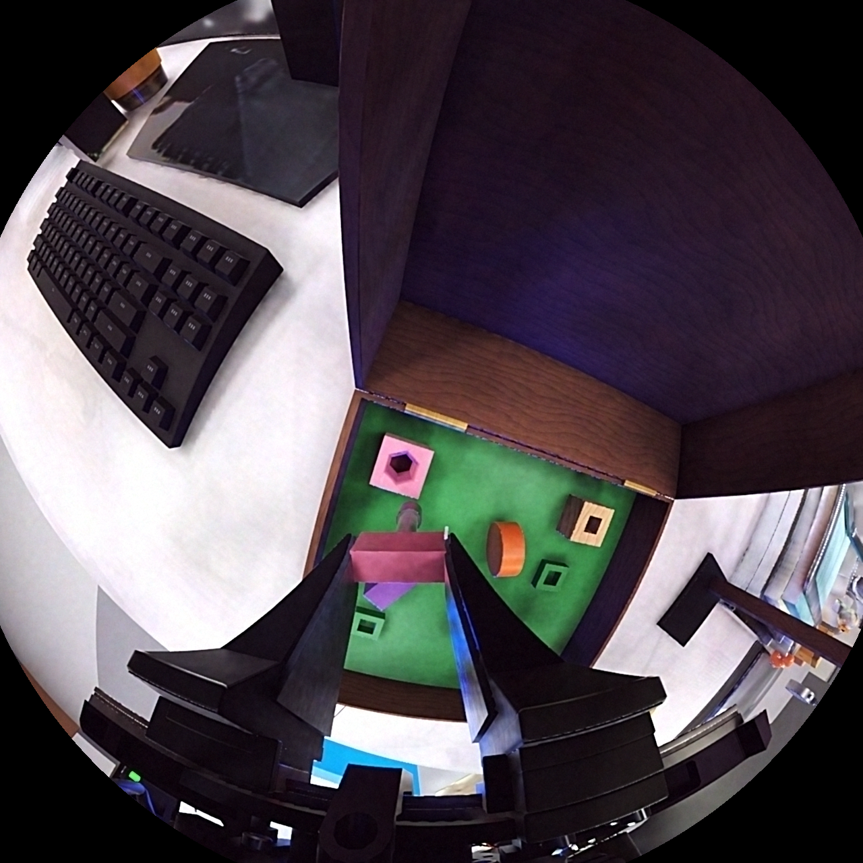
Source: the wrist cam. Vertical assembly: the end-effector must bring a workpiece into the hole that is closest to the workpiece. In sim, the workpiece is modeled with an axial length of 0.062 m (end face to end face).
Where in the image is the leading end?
[410, 511]
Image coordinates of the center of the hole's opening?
[401, 468]
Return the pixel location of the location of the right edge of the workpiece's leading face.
[422, 512]
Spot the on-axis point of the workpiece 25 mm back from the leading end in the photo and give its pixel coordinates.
[406, 528]
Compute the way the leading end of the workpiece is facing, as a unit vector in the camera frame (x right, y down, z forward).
[0.00, -0.05, 1.00]
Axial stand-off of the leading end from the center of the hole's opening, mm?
Can't tell exactly when looking along the axis: probably 0 to 10 mm. A side view would settle it.
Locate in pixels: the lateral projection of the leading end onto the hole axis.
[401, 470]
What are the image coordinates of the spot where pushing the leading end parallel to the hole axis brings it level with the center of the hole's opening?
[410, 507]
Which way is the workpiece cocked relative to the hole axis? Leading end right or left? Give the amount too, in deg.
6° right
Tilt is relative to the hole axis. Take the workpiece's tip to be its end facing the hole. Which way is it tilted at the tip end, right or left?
right
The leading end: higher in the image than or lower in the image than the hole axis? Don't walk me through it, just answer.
lower
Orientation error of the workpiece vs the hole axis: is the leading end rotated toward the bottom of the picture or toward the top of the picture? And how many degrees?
1° down
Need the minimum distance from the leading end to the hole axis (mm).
21
